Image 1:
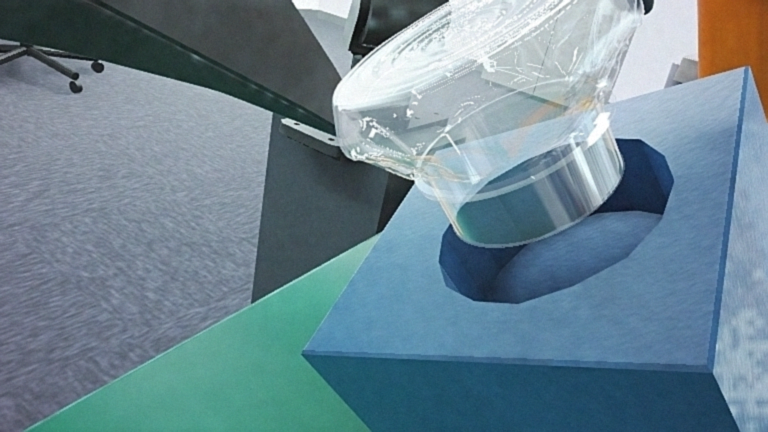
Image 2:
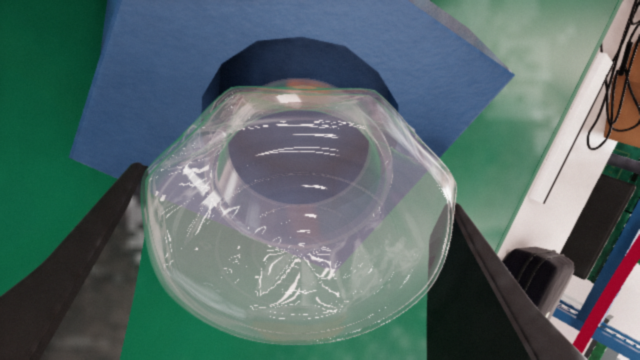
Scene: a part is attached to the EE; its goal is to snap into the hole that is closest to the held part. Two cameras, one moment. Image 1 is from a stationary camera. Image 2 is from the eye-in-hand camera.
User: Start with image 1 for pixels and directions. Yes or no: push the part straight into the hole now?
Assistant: No. Swing the part's back end 3.5° left, pivoting on its leading end. Then push it straight in.
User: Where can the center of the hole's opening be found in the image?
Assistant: (544, 212)
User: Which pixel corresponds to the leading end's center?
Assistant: (532, 189)
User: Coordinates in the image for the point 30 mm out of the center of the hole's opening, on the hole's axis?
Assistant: (487, 110)
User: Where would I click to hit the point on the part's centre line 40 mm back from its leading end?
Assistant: (461, 35)
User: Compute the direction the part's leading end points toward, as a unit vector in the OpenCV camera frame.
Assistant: [0.48, 0.77, 0.42]
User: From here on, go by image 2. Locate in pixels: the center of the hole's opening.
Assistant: (299, 136)
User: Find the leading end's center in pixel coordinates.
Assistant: (299, 149)
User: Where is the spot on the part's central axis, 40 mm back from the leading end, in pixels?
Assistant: (301, 248)
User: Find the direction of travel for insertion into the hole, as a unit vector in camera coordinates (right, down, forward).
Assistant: [0.01, -0.57, 0.82]
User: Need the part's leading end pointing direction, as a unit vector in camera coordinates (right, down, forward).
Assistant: [-0.05, -0.57, 0.82]
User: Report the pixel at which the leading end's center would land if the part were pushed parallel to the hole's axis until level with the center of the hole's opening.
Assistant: (300, 136)
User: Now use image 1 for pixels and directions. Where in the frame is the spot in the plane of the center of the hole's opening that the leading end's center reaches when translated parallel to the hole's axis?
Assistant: (544, 211)
